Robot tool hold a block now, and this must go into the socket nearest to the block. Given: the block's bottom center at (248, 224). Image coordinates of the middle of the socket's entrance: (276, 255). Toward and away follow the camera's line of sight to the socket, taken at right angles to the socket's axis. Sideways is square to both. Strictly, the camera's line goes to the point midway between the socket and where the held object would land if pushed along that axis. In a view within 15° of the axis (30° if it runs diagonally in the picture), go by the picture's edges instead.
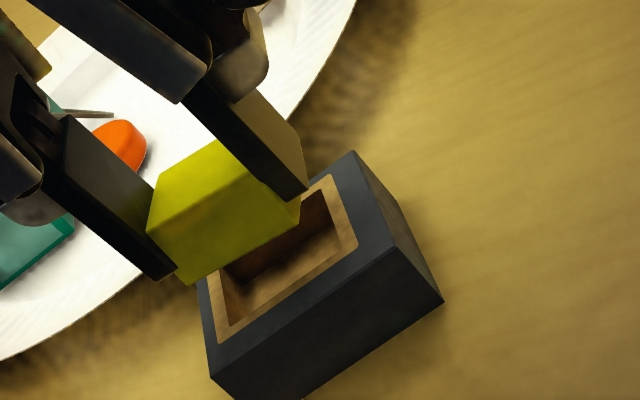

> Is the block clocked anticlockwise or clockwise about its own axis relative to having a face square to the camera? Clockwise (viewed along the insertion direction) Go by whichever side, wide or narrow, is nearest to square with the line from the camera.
clockwise
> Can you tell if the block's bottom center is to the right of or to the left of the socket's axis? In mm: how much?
right, 0.3 mm
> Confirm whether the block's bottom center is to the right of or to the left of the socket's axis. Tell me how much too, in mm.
right, 0.3 mm
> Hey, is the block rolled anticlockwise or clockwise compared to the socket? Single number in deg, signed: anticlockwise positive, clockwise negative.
-12
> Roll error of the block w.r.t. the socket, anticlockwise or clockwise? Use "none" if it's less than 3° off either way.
clockwise
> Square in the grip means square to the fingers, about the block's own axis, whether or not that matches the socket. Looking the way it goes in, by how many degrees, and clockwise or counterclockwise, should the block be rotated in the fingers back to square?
It should be rotated 5° counterclockwise back to square.
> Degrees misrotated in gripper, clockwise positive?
+5°
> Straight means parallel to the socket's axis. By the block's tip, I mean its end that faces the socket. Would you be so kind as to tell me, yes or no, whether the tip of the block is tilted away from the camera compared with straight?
No
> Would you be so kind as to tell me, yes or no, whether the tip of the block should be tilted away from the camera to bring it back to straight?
Yes
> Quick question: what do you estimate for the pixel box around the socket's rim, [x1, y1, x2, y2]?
[217, 187, 342, 327]
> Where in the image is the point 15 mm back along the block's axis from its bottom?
(207, 178)
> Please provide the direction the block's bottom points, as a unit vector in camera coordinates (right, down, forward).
[0.58, 0.70, 0.43]
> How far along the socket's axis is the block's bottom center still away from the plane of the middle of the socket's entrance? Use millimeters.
11.2 mm
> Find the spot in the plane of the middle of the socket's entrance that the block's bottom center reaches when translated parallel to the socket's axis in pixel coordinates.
(276, 253)
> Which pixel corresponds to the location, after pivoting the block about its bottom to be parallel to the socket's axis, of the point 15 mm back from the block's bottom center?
(207, 182)
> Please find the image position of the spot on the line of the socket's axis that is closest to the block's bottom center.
(247, 225)
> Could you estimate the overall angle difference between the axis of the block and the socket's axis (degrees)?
6°
